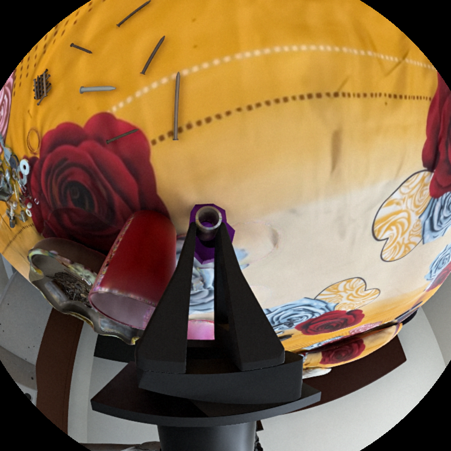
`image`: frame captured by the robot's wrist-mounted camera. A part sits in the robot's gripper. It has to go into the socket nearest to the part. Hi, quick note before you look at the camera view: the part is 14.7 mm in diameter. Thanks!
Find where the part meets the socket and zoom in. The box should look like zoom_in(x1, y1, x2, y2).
zoom_in(140, 180, 240, 280)
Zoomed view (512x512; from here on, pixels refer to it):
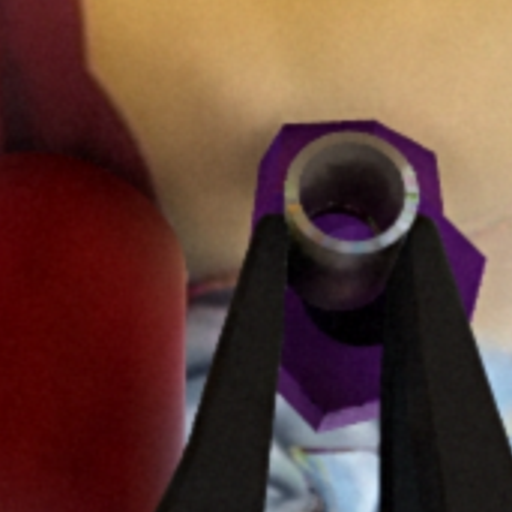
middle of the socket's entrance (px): (362, 285)
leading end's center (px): (337, 256)
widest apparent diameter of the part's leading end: 114 px
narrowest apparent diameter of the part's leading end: 106 px
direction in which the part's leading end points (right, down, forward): [-0.18, 0.38, 0.91]
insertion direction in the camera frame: [-0.17, 0.32, 0.93]
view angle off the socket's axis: 16°
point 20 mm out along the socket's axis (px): (377, 241)
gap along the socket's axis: 10.5 mm
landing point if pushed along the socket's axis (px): (332, 278)
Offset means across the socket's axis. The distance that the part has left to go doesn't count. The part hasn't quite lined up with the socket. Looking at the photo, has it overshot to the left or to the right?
It has overshot to the left.
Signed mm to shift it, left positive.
-4.3 mm
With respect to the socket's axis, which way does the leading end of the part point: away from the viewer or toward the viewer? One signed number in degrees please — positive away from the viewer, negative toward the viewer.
-4
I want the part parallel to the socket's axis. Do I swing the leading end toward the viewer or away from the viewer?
away
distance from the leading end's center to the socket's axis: 4.3 mm
